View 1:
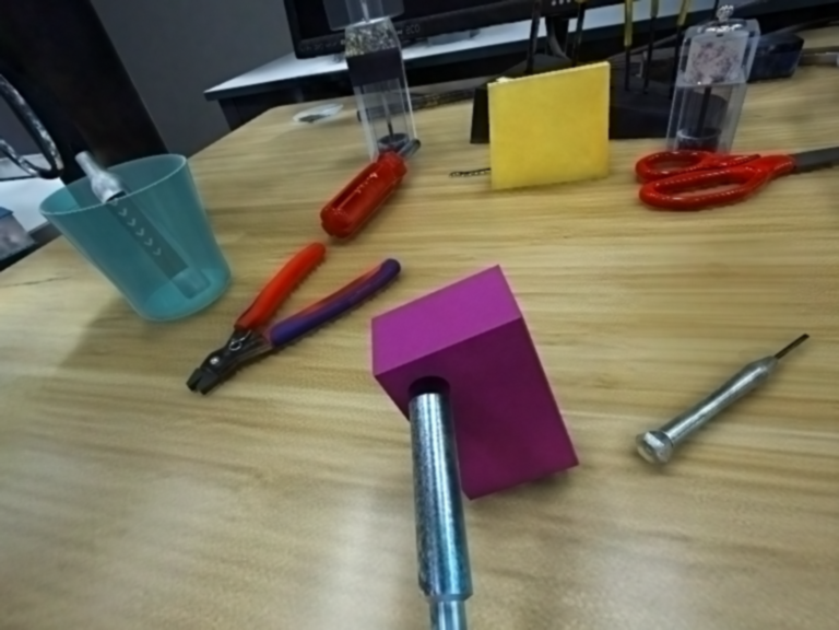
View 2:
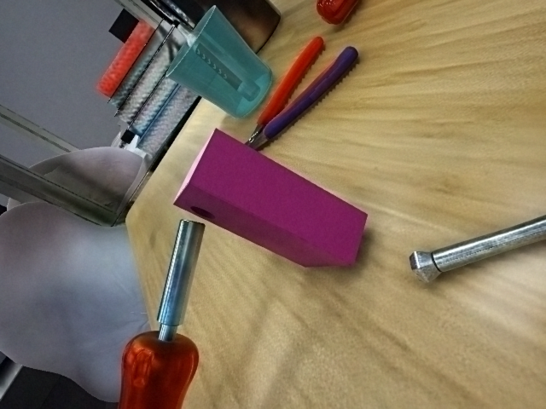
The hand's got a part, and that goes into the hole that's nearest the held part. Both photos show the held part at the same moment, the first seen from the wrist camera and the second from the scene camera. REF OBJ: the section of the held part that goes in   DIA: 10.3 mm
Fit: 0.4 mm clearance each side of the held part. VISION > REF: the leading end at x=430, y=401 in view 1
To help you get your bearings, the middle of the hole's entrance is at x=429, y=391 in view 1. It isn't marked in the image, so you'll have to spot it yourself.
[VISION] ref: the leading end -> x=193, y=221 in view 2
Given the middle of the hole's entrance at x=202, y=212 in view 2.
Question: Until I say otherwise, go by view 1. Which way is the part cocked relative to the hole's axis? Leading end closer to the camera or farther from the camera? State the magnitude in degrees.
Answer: Closer, 15 degrees
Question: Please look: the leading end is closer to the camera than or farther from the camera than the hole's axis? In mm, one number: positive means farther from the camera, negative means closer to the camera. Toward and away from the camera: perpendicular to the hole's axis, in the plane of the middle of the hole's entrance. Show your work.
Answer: View 1: leading end at x=430, y=401, hole at x=429, y=391
View 2: leading end at x=193, y=221, hole at x=202, y=212
Let g be the gap along the axis, d the offset away from view 1's camera, and s the offset to the right in view 1
s ≈ -0.2 mm
In view 1 it looks 2.5 mm out along the axis: 0.75 g + 0.66 d = 2.5
In view 2 it looks -2.0 mm across the axis (right is positive): 0.91 d + 0.42 s = -2.0
Solving: g = 5.2 mm, d = -2.1 mm
=> -2.1
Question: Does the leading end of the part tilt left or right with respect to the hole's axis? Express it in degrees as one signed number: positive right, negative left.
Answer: 4
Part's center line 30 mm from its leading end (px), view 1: x=441, y=537
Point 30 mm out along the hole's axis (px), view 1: x=446, y=502
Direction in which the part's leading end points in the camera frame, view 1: [-0.06, -0.80, 0.59]
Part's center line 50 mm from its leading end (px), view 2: x=164, y=347
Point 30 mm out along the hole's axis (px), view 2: x=170, y=281
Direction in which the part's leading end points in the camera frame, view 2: [0.19, -0.97, 0.13]
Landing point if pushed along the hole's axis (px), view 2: x=198, y=210
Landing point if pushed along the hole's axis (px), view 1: x=427, y=385
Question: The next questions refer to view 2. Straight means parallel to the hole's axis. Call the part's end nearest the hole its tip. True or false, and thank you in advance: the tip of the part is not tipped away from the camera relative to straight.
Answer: True
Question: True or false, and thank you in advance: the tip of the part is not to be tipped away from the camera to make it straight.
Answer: False
